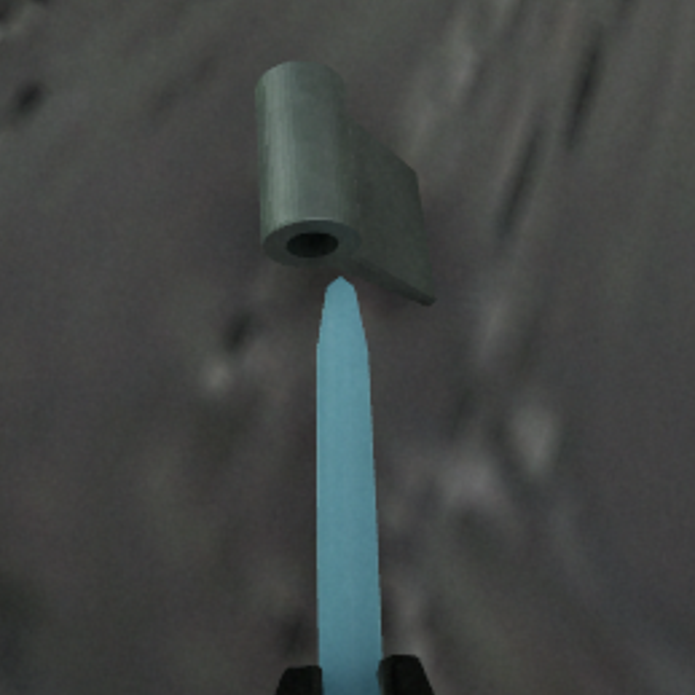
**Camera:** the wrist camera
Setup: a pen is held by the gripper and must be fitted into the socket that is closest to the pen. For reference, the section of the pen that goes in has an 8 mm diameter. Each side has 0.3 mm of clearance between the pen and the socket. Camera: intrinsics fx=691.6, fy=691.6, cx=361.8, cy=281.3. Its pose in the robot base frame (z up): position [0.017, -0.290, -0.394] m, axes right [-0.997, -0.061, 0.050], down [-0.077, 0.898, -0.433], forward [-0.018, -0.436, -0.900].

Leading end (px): (340, 276)
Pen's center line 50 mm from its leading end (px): (349, 613)
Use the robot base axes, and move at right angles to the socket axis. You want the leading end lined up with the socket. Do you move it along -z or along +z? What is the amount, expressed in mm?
+z, 1.4 mm
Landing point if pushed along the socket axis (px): (337, 247)
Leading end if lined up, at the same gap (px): (314, 273)
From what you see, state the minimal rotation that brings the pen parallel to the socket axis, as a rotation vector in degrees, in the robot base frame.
[4, 1, 3]
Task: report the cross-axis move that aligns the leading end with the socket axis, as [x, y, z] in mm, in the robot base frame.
[4.1, 0.7, 1.4]
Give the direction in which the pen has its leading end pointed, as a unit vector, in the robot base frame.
[0.10, -0.99, 0.07]
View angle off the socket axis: 61°
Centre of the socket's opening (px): (312, 245)
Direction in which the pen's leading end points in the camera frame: [-0.04, -0.93, 0.37]
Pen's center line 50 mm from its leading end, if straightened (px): (371, 613)
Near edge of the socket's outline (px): (310, 232)
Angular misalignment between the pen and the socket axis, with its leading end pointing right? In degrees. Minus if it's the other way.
3
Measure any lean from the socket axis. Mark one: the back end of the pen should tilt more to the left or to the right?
right
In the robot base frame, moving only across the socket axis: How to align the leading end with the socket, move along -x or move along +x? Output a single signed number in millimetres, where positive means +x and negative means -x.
4.1
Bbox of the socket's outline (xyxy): [285, 232, 338, 257]
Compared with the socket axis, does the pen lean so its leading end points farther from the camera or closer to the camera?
Closer
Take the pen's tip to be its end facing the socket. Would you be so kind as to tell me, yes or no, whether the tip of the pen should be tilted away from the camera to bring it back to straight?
Yes
